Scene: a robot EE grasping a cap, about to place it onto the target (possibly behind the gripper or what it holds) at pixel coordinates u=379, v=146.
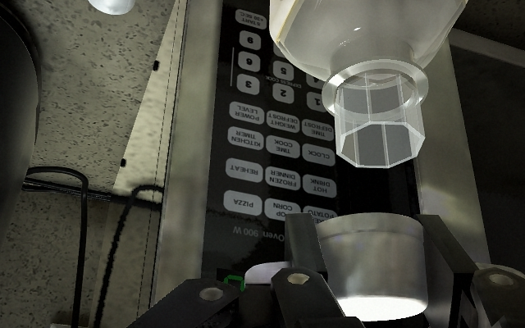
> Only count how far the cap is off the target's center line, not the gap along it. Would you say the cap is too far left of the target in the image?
Yes
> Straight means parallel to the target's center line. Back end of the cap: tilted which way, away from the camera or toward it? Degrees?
Away from the camera, 5°
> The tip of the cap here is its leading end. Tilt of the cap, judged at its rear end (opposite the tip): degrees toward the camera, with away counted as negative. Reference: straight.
-5°
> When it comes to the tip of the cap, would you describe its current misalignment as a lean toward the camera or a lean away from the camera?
Toward
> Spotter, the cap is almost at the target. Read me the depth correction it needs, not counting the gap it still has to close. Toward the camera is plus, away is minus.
+2 mm
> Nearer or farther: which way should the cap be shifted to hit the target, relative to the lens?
Nearer
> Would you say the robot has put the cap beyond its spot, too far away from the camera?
Yes
